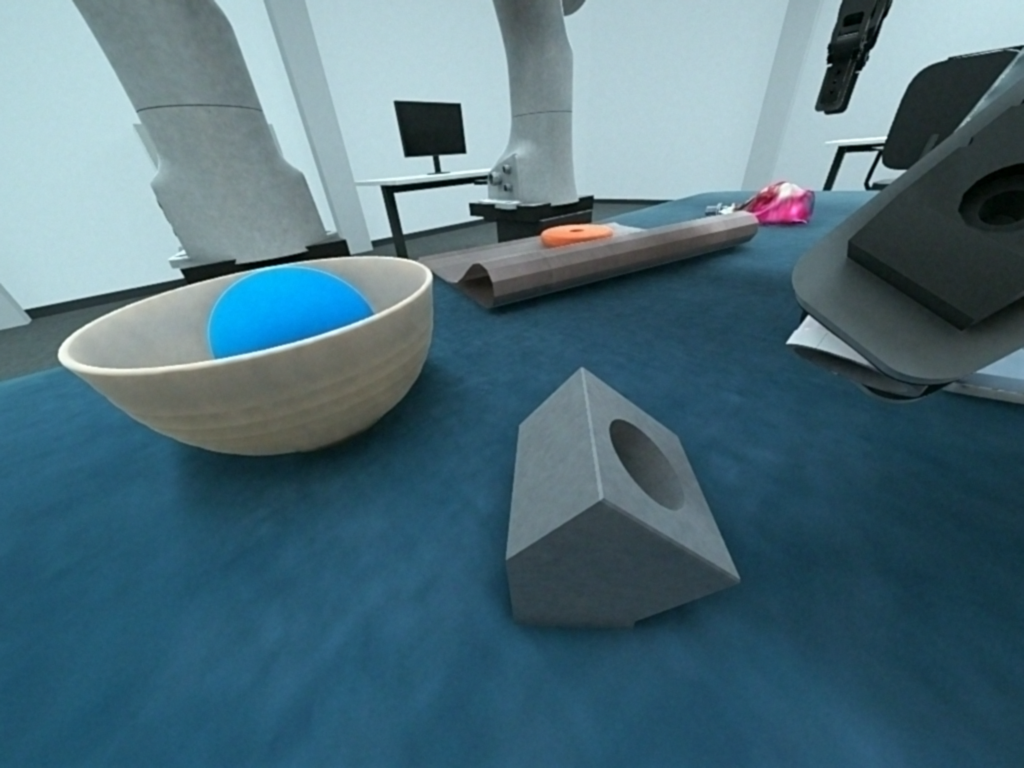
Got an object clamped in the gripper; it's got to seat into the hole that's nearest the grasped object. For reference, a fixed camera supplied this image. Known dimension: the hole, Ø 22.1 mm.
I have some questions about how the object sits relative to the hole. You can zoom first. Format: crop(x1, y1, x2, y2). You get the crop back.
crop(510, 210, 960, 660)
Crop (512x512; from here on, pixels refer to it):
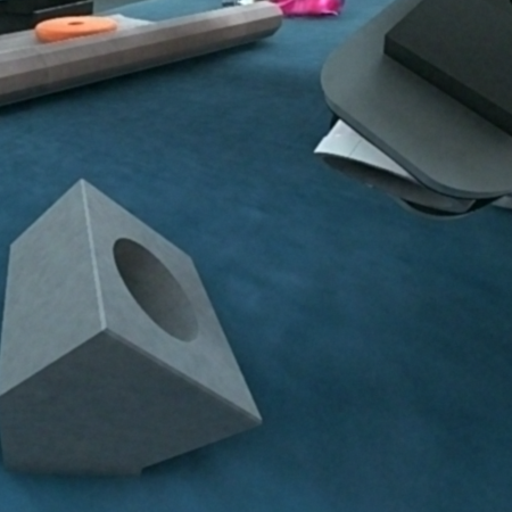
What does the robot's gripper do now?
Swing the object's back end 22 degrees down in the image and 7 degrees closer to the camera, pivoting on its leading end. Move the object 5 mm up in the image. Then guide it straight in.
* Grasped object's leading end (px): (381, 180)
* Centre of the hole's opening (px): (155, 285)
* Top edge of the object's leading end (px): (312, 153)
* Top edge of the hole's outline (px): (120, 238)
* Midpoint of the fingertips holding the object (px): (436, 121)
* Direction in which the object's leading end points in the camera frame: [-0.44, 0.87, 0.23]
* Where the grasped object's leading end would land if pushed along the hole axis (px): (169, 308)
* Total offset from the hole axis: 5 mm
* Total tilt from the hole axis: 23 degrees
